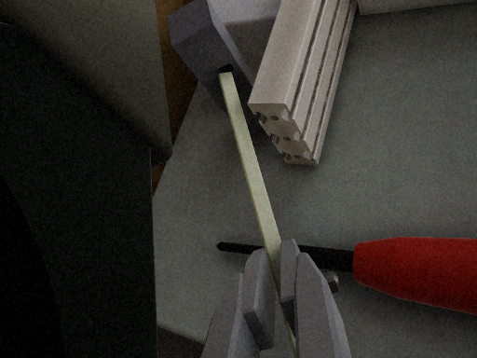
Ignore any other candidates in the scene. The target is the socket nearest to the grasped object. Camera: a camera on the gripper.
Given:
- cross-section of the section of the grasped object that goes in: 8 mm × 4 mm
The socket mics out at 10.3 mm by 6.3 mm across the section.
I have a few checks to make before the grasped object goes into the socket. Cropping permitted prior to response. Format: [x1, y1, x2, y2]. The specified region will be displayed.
[170, 40, 270, 140]
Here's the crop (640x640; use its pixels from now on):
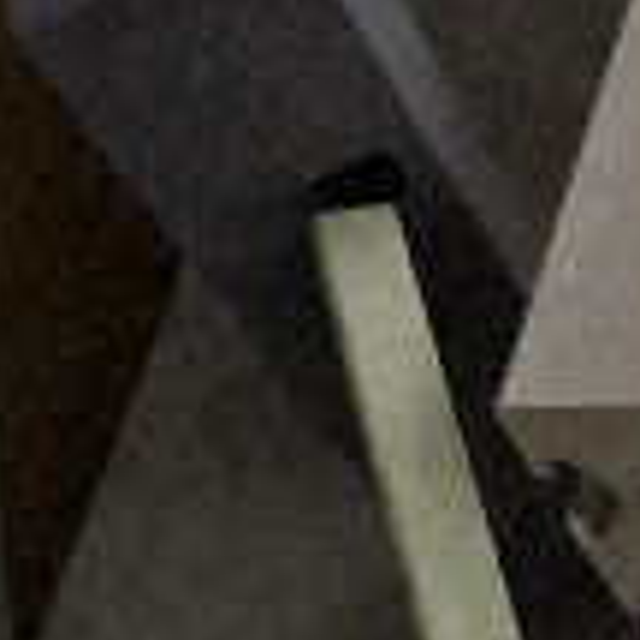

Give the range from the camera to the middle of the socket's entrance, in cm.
22.9 cm

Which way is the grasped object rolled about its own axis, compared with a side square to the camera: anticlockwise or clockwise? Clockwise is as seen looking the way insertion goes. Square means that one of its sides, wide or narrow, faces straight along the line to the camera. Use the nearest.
Clockwise

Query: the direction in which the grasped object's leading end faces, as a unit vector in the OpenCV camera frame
[-0.23, -0.87, 0.44]

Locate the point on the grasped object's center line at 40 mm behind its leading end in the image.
(449, 568)

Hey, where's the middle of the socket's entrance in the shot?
(352, 194)

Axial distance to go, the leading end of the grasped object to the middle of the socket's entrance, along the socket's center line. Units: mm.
2.3 mm

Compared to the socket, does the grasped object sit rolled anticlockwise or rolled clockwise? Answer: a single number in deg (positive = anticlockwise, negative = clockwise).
-27

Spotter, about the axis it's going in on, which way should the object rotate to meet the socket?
Counterclockwise

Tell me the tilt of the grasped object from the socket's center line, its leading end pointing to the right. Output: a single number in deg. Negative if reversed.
-1

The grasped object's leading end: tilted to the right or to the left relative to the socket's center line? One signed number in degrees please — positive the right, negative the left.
-1

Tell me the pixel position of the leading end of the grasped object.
(351, 220)

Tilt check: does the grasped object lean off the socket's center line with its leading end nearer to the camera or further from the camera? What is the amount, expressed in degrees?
Nearer, 6°

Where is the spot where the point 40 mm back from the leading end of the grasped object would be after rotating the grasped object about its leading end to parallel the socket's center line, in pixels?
(432, 541)

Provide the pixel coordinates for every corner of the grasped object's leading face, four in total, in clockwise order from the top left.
(310, 210), (394, 198), (392, 229), (309, 240)
